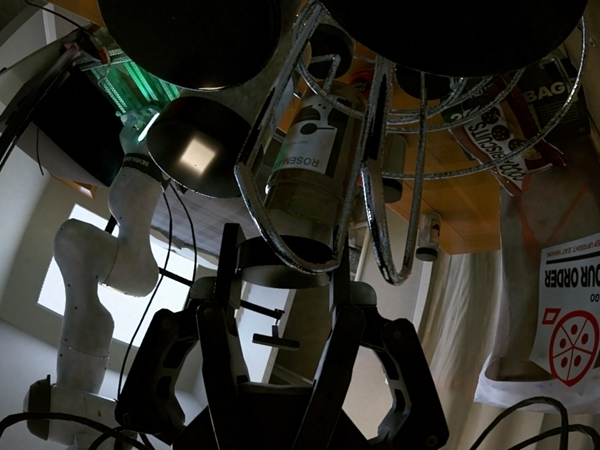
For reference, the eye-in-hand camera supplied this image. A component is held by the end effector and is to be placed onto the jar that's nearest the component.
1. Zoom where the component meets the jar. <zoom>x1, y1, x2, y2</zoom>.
<zoom>230, 170, 420, 360</zoom>
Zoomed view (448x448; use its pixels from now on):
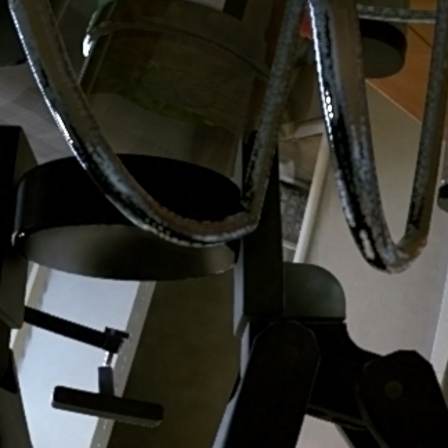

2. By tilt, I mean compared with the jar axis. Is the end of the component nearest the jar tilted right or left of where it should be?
left

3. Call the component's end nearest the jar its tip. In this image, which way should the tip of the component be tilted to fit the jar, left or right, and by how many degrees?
Right, 13 degrees

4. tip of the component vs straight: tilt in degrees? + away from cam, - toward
+6°

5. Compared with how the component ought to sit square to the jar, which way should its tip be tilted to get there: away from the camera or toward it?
Toward it
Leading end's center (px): (130, 197)
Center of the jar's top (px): (175, 86)
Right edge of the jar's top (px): (259, 112)
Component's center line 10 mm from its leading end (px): (127, 245)
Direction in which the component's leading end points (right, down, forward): [0.03, -0.90, 0.43]
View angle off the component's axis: 71°
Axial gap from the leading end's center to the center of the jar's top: 26.1 mm
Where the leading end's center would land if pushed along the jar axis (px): (166, 83)
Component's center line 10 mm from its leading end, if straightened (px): (115, 244)
